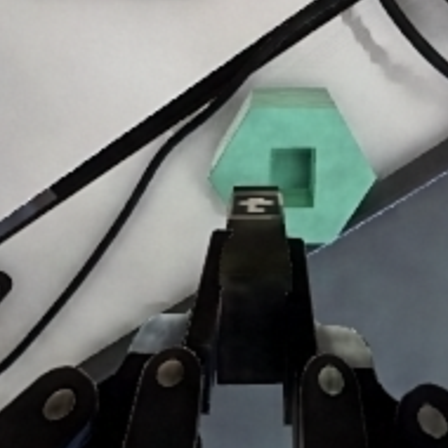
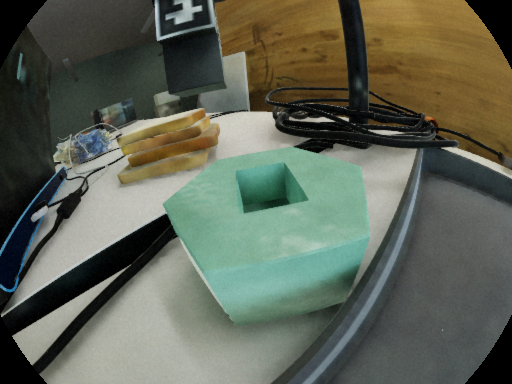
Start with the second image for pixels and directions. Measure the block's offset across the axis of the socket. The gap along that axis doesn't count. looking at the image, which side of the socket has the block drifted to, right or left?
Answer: left
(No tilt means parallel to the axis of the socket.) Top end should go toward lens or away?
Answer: toward
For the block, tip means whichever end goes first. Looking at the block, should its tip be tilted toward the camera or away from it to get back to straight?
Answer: away
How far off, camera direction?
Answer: 8 mm too far from the camera.
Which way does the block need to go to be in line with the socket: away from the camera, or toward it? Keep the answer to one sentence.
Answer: It needs to go toward the camera.
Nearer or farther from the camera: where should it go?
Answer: nearer
